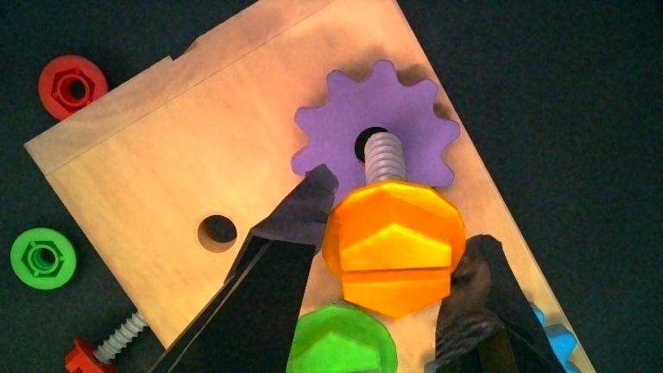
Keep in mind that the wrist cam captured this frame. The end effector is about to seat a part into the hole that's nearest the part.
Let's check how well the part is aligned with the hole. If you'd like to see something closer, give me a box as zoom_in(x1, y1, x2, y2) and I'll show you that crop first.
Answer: zoom_in(320, 70, 460, 210)
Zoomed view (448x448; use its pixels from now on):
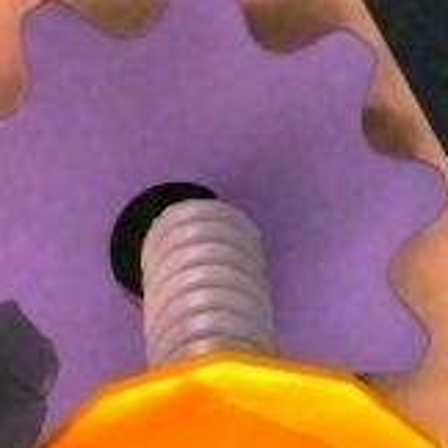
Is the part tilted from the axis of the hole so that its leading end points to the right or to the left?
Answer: Right
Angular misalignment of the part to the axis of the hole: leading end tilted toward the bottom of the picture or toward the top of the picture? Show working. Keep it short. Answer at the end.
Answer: Leading end at (202, 247)
30 mm back along its center line: (220, 423)
If it were straight, that would be at (247, 296)
The difference has a component of 132.5 px toward the bottom of the picture
At about 12.19 px/mm, that's 132.5 / 12.19 = 10.9 mm
Its back end leans asin(10.9 / 30) = 21° that way, so its leading end points toward the top of the picture
Final answer: Up
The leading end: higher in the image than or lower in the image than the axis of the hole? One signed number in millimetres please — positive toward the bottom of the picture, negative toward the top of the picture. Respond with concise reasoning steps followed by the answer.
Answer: Leading end at (202, 247), hole at (178, 250)
Gap along the axis ≈ 4.4 mm
Pushed straight in, it lands at (197, 241)
Its miss has a component of 8.9 px toward the top of the picture
Scale that way ≈ 10.21 px/mm
Offset = 8.9 / 10.21 = 0.9 mm
Final answer: -0.9
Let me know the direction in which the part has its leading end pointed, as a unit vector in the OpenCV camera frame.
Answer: [0.03, -0.54, 0.84]
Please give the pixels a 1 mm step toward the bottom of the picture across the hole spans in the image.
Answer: 10.2
